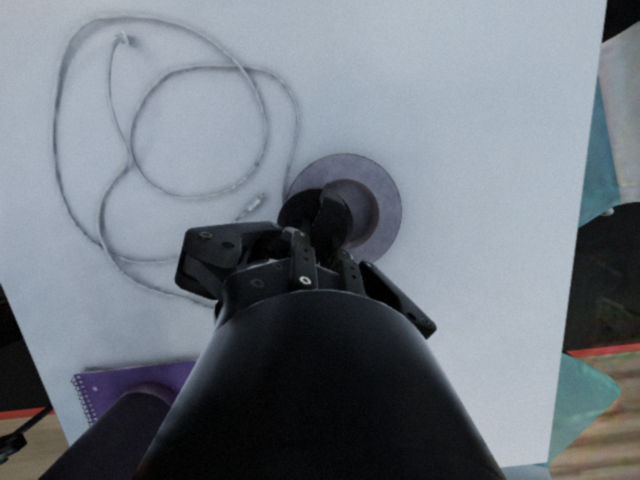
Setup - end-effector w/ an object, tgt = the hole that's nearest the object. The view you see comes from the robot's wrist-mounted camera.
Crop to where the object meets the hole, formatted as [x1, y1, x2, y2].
[210, 120, 420, 330]
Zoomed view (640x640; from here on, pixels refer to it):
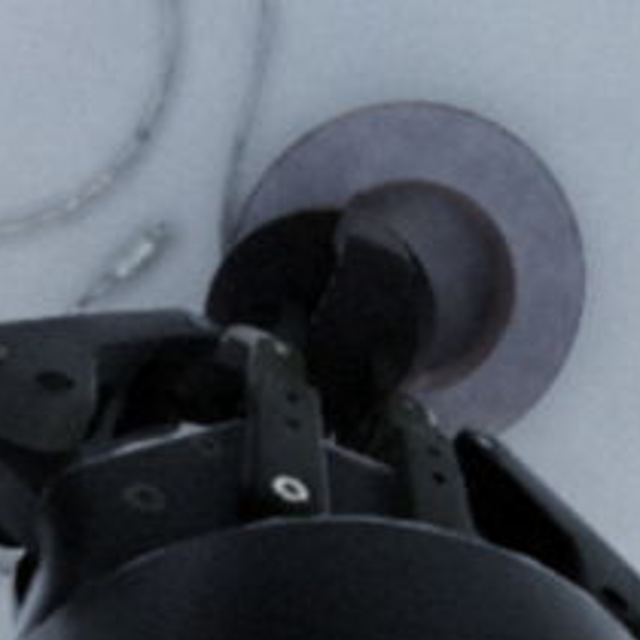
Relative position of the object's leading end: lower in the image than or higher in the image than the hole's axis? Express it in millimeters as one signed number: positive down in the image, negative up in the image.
+7.6
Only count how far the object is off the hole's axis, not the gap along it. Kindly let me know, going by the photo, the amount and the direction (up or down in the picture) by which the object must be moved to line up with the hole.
Up, 7.6 mm
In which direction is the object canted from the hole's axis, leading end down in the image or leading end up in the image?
Up
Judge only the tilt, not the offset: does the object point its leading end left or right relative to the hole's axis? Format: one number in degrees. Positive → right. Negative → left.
0
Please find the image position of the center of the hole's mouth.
x=406, y=291
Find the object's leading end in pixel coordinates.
x=320, y=315
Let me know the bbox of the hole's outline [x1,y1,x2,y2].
[297, 179, 515, 396]
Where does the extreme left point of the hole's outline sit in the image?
x=297, y=292
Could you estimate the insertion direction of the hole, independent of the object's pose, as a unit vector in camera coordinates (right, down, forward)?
[-0.02, -0.19, 0.98]
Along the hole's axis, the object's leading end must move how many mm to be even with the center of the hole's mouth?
Unclear when looking along the axis: roughly 0 to 13 mm. A look from the side would settle it.
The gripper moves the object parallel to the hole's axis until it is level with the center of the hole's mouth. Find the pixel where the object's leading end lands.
x=320, y=313
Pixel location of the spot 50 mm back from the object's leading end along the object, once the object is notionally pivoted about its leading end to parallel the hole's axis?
x=320, y=336
